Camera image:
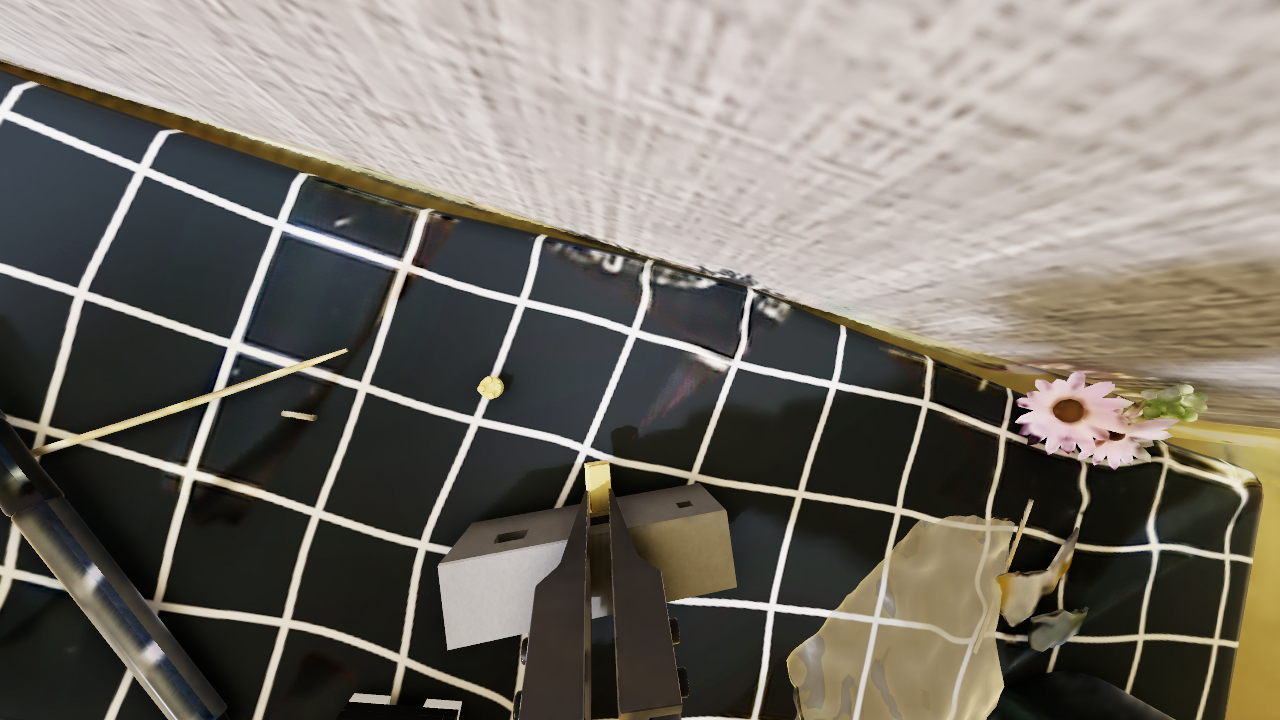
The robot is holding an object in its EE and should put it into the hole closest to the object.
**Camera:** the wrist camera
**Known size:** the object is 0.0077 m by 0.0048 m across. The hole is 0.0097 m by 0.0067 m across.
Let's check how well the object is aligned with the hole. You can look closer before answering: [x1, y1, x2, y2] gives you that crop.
[550, 440, 650, 540]
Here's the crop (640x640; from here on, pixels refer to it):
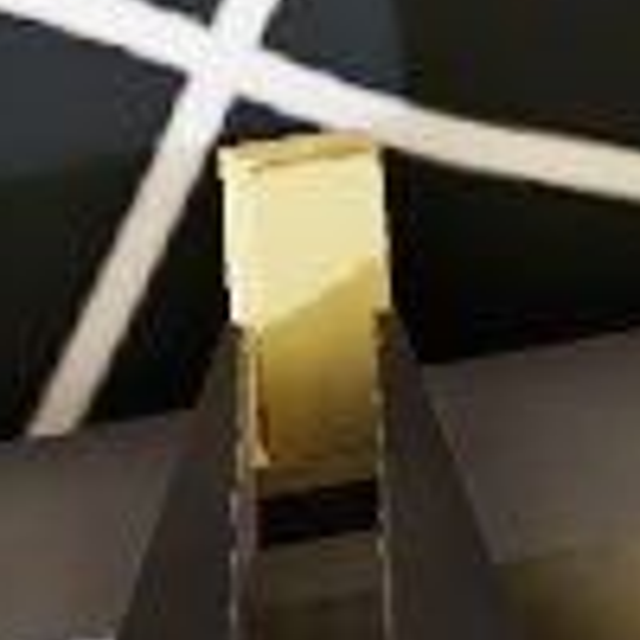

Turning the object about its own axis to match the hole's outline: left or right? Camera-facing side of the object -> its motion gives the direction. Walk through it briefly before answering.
Across its leading end, its midline runs from (249, 462) to (393, 433)
Matched to the hole, that would run from (247, 456) to (396, 439)
So it's rolled about 14° right
Answer: Left

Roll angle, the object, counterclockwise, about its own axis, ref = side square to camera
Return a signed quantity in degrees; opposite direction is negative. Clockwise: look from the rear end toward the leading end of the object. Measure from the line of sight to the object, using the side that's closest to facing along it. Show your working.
Across its leading end, its midline runs from (249, 462) to (393, 433)
Square to the camera, that would run from (247, 456) to (396, 439)
So it's rolled about 14° counterclockwise
Answer: +14

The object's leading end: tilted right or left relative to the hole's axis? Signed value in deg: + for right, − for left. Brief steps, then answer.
Leading end at (322, 447)
10 mm back along its center line: (310, 252)
If it were straight, that would be at (297, 255)
The difference has a component of 13.0 px right
At about 19.46 px/mm, that's 13.0 / 19.46 = 0.7 mm
Its rear end leans asin(0.7 / 10) = 4° that way, so its leading end points left
Answer: -4

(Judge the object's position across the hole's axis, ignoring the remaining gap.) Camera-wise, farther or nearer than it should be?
Farther

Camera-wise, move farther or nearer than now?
Nearer

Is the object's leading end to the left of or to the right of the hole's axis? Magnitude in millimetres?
Right, 0.4 mm

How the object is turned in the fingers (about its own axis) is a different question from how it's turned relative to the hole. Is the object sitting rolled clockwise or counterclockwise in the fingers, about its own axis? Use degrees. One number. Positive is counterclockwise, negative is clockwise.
+16

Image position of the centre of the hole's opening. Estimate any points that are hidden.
(322, 511)

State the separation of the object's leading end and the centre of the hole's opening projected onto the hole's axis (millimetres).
1.7 mm

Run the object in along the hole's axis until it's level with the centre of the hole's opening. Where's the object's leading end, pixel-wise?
(326, 480)
